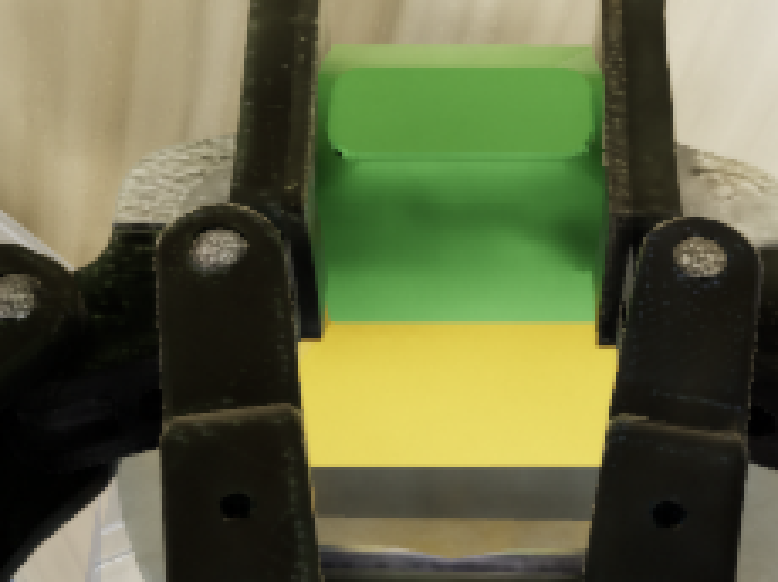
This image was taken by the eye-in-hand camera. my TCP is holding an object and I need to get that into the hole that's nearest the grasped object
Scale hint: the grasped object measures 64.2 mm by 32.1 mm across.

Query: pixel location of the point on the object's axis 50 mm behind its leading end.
(463, 200)

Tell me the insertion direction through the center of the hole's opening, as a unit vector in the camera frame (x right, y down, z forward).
[-0.03, 0.37, 0.93]

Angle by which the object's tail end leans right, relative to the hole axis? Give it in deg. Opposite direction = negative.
-1

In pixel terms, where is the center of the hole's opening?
(473, 419)

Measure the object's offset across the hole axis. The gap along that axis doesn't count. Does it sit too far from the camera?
Yes.

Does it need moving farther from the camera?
No.

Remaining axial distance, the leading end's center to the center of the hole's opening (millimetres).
15 mm

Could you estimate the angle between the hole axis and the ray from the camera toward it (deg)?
21°

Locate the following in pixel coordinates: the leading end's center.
(470, 365)

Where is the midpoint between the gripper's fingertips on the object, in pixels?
(466, 26)

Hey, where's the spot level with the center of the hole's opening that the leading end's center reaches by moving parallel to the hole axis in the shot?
(471, 402)

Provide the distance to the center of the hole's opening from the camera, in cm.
25.2 cm
